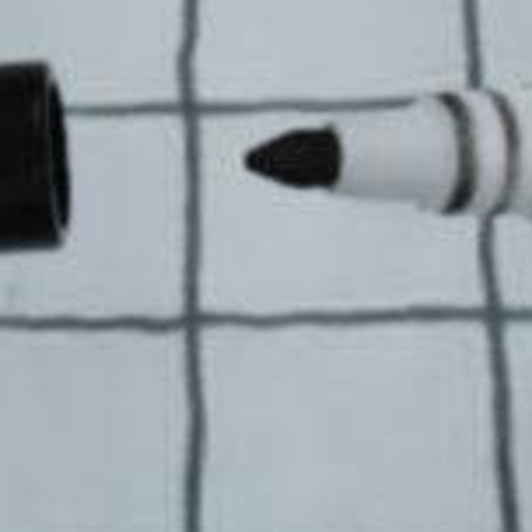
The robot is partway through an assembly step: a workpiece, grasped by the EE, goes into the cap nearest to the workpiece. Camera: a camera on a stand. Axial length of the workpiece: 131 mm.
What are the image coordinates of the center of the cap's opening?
(59, 155)

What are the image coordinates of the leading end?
(246, 160)

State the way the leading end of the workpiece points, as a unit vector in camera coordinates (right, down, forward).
[-0.93, 0.05, -0.36]

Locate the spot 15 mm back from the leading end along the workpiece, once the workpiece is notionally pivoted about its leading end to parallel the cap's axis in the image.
(415, 149)

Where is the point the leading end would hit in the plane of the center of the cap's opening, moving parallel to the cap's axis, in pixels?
(69, 173)

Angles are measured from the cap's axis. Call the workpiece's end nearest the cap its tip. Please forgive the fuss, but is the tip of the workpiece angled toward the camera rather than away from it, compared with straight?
Yes

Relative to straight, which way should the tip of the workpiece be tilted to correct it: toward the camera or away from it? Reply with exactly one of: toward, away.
away

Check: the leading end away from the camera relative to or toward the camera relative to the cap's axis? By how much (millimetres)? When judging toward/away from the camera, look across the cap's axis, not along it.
Can't tell exactly from this view: probably between 3.0 mm away and 15.0 mm away. A closer look or another angle would help.

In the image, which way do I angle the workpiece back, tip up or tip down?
Tip down

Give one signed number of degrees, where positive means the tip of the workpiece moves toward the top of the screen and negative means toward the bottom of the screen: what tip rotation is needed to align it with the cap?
-2
